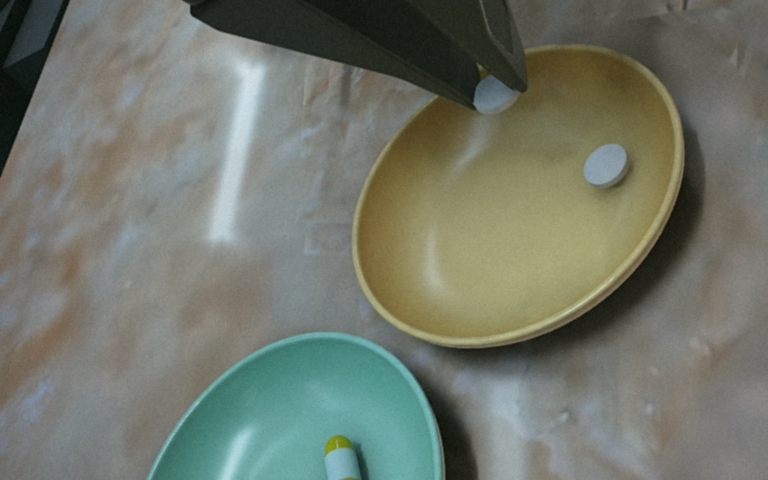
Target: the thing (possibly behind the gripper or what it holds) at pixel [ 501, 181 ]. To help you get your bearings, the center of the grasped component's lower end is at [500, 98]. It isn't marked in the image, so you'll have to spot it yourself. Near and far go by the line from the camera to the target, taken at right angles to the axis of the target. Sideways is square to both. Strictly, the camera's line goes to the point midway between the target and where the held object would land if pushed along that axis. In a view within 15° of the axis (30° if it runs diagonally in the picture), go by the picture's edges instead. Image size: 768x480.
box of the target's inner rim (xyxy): [357, 48, 673, 336]
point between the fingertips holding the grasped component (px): [496, 81]
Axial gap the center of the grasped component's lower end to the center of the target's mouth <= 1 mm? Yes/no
no
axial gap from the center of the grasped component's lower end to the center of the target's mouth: 21.5 mm
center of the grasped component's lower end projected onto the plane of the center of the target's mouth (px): [534, 147]
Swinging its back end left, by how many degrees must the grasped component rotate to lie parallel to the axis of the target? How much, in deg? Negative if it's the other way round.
2
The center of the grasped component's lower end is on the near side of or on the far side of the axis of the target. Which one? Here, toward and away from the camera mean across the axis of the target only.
far side
